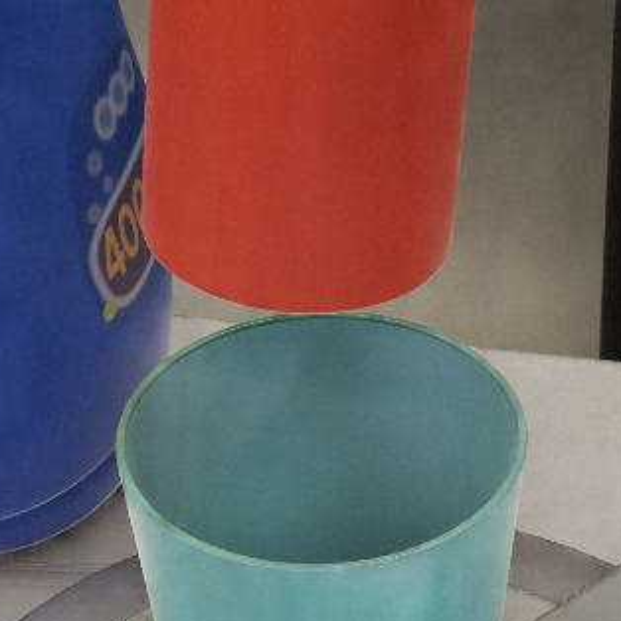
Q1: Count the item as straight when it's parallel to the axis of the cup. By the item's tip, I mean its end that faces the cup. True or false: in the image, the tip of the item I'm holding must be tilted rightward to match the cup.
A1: True
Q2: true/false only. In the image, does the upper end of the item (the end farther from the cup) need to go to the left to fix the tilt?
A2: true
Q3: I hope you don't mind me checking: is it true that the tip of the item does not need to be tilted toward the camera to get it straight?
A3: Yes
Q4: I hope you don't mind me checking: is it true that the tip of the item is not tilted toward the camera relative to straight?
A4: No
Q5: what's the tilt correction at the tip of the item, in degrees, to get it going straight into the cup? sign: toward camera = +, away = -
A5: -4.0°
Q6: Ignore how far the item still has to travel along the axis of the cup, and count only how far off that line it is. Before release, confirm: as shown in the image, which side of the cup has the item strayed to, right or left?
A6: Left
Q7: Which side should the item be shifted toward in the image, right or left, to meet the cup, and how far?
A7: Right, 2 mm
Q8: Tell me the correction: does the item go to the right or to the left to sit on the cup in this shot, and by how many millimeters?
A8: To the right, 2 millimeters
